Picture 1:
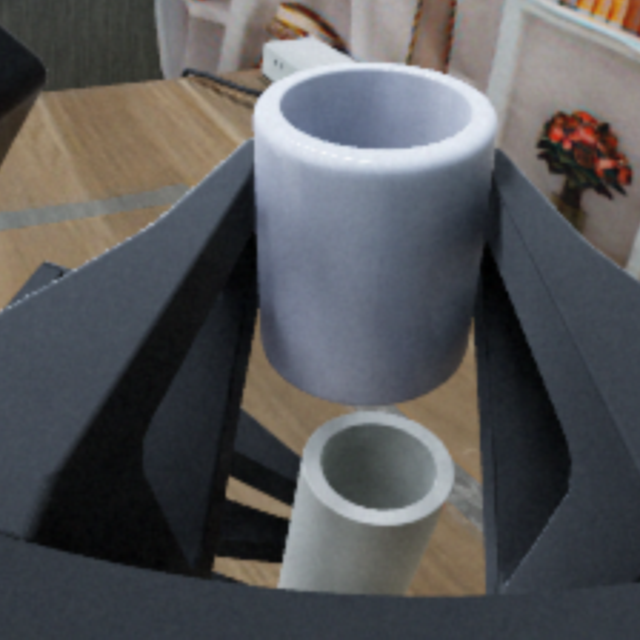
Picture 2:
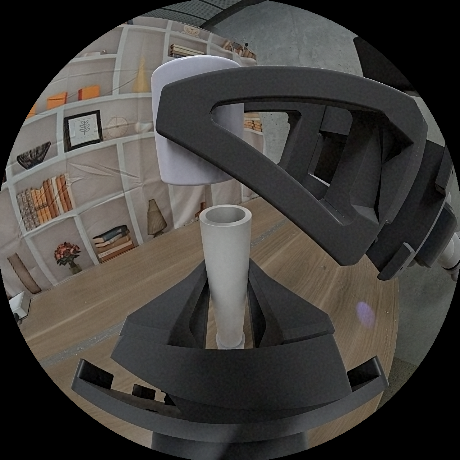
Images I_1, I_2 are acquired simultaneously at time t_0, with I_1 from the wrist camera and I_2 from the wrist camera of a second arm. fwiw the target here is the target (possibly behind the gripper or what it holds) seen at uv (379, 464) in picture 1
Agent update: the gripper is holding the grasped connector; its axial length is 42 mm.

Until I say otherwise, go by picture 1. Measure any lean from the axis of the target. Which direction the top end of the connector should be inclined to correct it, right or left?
It should be inclined to the right.
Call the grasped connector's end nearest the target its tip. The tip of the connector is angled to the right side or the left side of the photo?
It is angled to the right side.
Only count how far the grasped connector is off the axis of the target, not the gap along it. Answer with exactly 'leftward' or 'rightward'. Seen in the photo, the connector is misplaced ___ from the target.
leftward
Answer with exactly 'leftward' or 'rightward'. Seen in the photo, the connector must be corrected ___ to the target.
rightward
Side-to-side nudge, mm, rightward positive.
7 mm
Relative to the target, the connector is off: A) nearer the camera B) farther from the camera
B
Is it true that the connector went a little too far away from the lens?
Yes
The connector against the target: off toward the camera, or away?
away
